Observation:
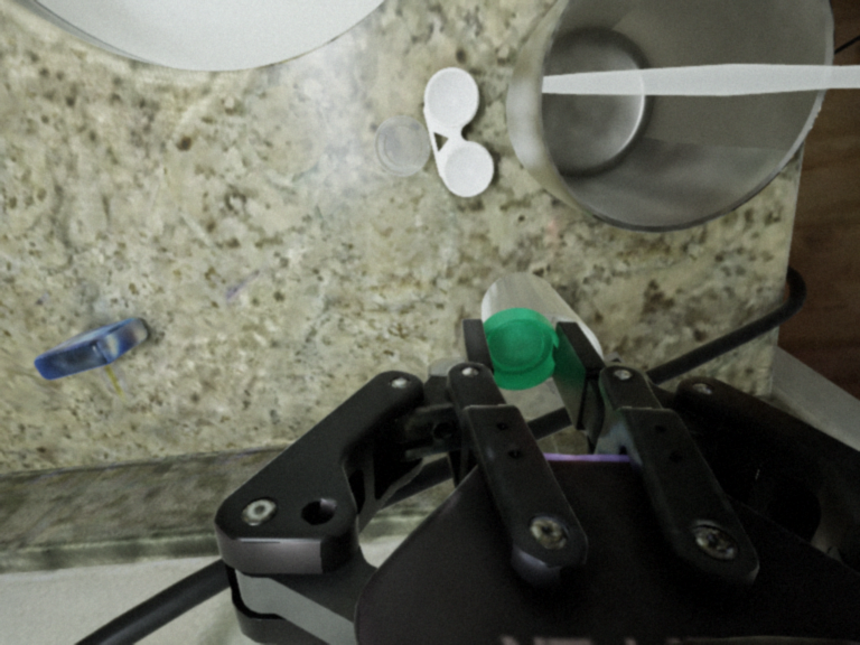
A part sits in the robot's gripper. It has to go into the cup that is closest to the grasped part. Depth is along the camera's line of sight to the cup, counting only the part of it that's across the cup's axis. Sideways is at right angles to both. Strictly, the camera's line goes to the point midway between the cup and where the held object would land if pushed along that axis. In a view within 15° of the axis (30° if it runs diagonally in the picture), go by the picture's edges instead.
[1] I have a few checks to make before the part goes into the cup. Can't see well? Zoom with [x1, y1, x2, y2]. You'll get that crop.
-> [300, 150, 670, 520]
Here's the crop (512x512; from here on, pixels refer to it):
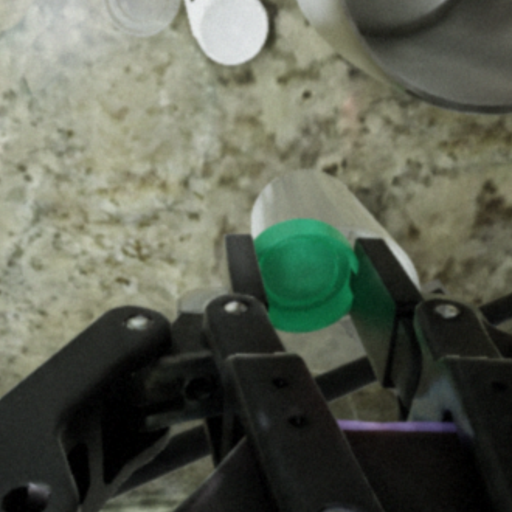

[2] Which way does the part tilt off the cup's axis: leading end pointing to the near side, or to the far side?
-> Near side

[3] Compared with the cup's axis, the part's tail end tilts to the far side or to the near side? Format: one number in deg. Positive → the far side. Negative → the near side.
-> 6

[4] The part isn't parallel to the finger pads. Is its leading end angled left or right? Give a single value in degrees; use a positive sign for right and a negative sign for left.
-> 0

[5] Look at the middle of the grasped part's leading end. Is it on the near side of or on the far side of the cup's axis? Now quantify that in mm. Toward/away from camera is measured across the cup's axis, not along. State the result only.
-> 28 mm to the near side

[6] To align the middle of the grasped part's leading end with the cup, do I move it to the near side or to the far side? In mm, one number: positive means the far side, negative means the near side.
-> 28

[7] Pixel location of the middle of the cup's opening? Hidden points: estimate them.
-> [335, 303]

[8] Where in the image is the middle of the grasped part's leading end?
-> [297, 267]

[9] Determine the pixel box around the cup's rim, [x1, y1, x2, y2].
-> [256, 230, 415, 370]

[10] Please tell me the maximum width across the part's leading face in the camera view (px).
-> 113

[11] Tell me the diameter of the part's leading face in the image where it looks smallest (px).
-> 95

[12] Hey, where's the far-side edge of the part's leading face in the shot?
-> [313, 310]

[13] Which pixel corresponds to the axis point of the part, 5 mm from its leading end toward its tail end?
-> [300, 276]

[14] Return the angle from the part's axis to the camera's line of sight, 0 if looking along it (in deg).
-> 32

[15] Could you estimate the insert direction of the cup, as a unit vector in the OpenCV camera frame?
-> [0.04, -0.38, 0.92]

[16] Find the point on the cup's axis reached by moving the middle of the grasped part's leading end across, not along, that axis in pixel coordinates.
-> [350, 344]

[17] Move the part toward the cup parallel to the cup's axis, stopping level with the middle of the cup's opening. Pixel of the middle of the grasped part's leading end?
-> [287, 233]

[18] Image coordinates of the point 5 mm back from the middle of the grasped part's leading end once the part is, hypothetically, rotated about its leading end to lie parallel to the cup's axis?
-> [299, 275]
